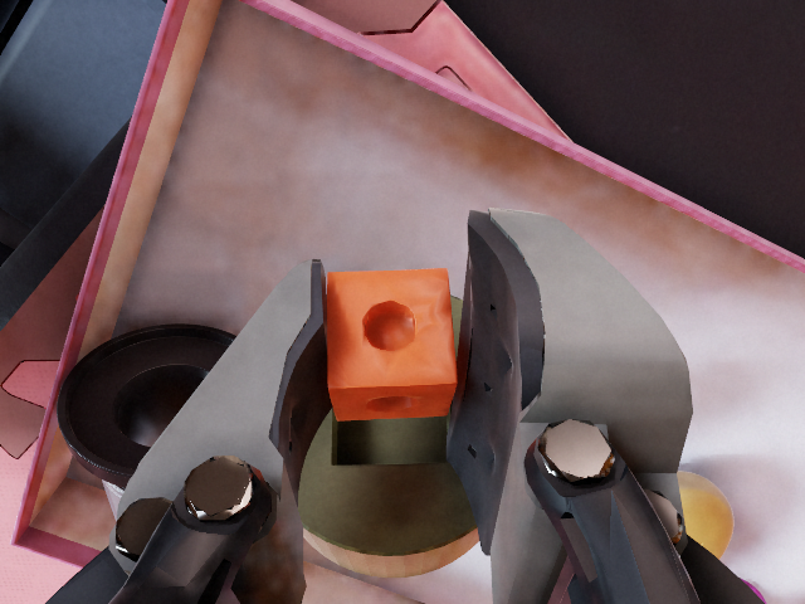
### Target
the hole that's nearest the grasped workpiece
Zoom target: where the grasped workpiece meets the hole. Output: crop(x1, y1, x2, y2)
crop(270, 270, 530, 530)
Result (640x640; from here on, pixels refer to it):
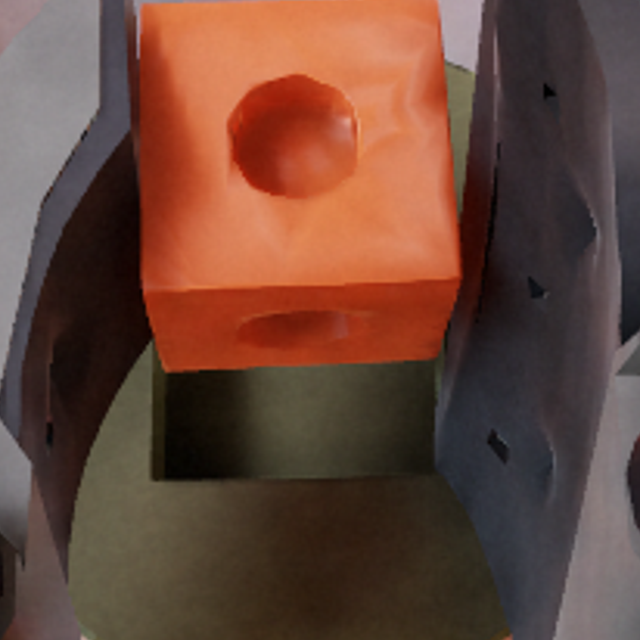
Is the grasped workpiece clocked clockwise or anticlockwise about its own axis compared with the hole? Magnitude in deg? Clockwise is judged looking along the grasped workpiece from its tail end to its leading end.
2° anticlockwise
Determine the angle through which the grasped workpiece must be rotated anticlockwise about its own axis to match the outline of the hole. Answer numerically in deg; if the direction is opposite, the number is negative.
-2
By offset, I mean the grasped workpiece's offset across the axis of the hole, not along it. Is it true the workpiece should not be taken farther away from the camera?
Yes
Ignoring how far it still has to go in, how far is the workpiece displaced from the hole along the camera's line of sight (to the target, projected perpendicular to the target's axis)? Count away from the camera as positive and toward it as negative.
+2 mm
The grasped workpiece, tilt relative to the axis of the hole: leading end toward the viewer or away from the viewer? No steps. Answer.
Away
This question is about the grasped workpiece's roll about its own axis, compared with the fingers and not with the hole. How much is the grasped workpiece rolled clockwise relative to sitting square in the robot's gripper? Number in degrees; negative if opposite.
-1
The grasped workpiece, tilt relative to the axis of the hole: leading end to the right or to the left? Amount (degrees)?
1° left
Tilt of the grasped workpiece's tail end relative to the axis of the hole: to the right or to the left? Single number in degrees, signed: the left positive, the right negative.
-1
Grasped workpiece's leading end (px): (294, 235)
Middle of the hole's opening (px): (298, 334)
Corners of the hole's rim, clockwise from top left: (156, 204), (435, 197), (452, 474), (149, 482)
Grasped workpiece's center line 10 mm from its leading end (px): (295, 189)
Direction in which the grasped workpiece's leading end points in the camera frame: [-0.02, 0.40, 0.92]
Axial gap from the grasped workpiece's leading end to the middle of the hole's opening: 15 mm
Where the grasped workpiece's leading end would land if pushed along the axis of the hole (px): (298, 306)
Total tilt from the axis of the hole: 5°
